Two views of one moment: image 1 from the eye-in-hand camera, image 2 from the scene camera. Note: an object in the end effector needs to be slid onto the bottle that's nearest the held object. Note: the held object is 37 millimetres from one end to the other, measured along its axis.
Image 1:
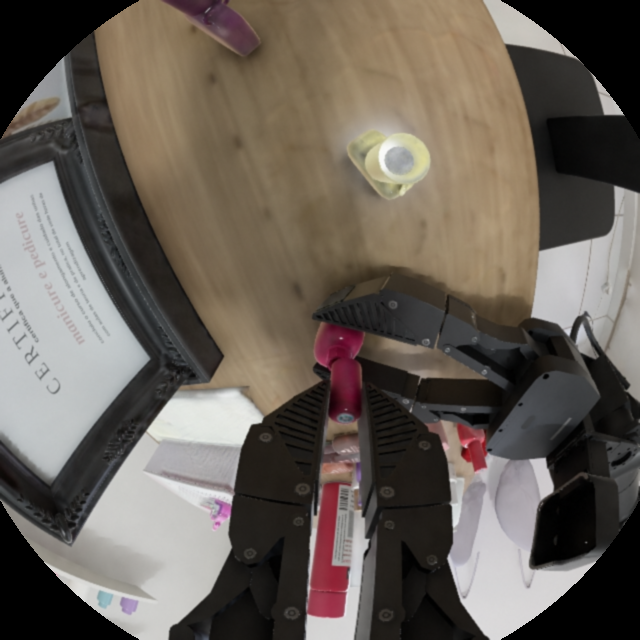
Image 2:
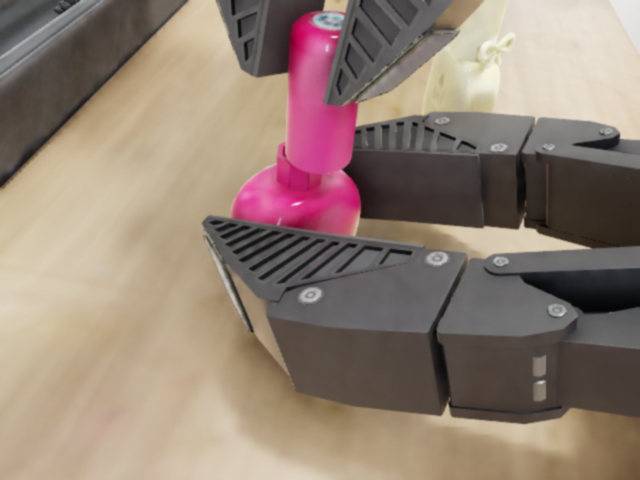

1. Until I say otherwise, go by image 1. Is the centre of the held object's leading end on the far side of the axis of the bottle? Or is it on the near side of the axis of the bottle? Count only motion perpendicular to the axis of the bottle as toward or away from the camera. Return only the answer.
Far side

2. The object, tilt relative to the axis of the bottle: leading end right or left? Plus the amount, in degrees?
Left, 1°

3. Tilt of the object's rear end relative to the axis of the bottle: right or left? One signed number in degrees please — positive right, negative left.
1

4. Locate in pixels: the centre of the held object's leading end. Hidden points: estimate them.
[346, 367]

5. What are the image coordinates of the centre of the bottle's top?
[336, 364]

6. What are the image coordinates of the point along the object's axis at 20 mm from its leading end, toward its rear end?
[345, 393]

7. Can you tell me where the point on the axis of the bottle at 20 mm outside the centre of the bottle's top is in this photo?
[334, 389]

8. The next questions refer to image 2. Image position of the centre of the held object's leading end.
[318, 154]

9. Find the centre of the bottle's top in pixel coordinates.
[300, 151]

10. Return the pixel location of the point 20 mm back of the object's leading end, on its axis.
[324, 88]

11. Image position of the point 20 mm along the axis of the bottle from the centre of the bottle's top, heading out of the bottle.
[304, 85]

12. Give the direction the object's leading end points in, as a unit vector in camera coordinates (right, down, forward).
[-0.07, 0.70, 0.71]

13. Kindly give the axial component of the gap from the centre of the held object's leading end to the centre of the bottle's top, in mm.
1.6 mm

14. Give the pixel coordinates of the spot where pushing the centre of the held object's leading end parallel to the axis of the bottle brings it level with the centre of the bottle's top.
[317, 159]

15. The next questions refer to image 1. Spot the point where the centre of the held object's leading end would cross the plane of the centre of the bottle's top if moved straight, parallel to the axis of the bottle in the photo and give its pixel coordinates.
[346, 366]
